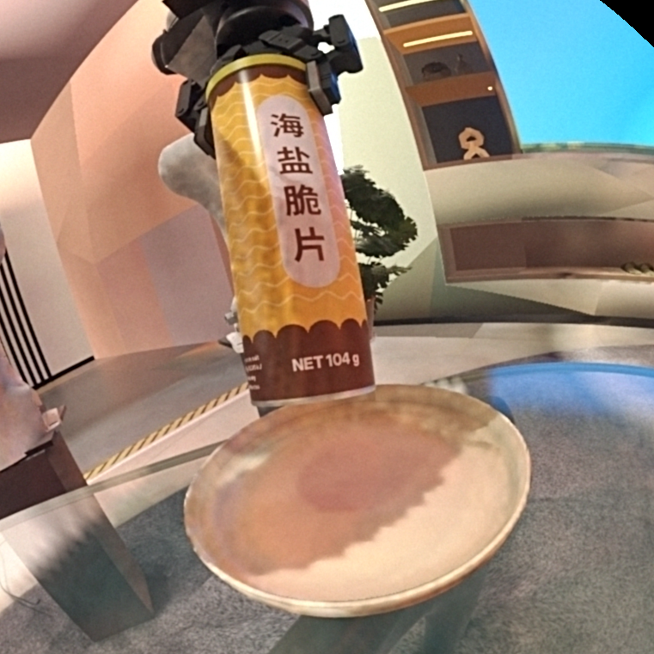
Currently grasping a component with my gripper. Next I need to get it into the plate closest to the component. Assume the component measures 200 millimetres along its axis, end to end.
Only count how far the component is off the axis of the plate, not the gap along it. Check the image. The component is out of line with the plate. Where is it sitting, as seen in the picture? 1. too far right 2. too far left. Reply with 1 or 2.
2

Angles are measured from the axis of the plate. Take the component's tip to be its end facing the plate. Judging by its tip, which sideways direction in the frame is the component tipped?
Left

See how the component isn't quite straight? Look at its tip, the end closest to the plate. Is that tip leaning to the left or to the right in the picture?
Left

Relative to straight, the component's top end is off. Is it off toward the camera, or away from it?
away

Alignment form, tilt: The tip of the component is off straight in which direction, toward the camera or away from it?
The tip is off straight by 17° toward the camera.

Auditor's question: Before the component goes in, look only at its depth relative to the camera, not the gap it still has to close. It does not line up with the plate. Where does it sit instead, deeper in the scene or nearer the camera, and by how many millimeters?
Deeper in the scene, 8.2 mm

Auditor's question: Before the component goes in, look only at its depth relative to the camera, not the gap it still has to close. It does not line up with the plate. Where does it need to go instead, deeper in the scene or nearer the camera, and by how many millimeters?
Nearer the camera, 8.2 mm
